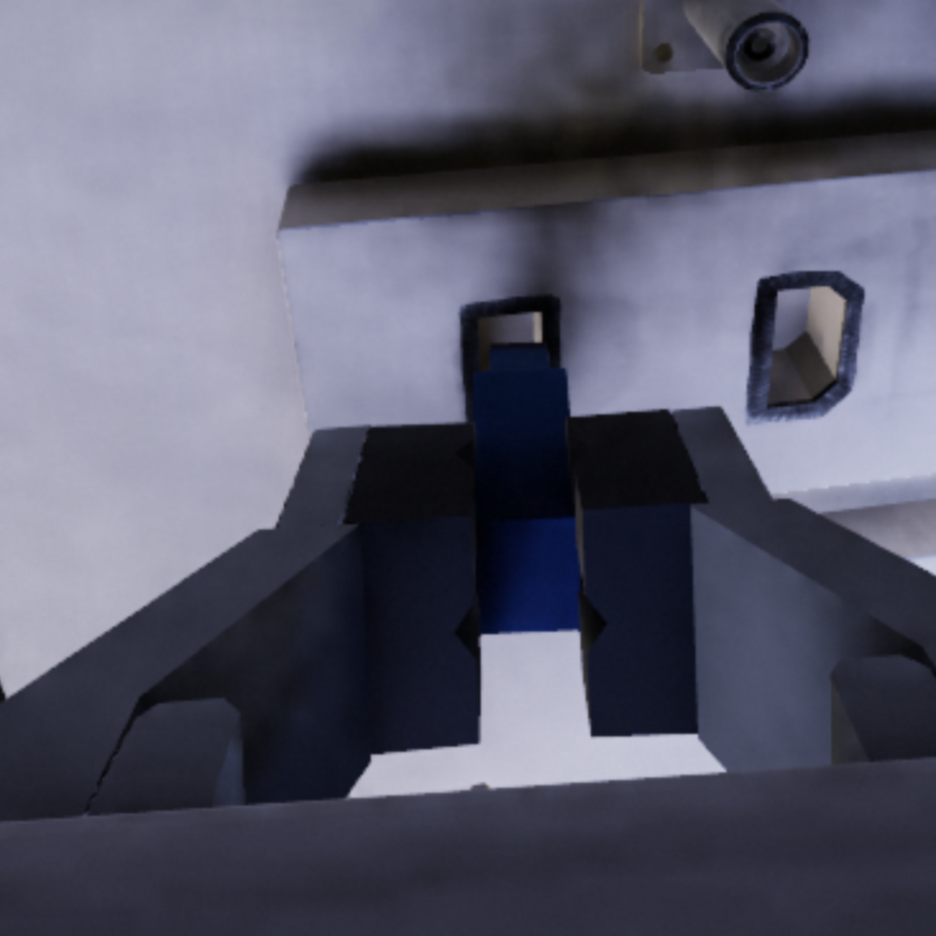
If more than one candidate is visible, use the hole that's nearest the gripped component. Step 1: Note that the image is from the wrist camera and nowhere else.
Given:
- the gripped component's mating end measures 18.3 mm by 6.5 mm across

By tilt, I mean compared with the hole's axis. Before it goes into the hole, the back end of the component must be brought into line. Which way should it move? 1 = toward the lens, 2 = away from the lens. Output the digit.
2
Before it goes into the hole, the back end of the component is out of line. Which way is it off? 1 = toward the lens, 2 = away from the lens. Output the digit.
1
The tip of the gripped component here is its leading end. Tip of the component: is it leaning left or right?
Right.
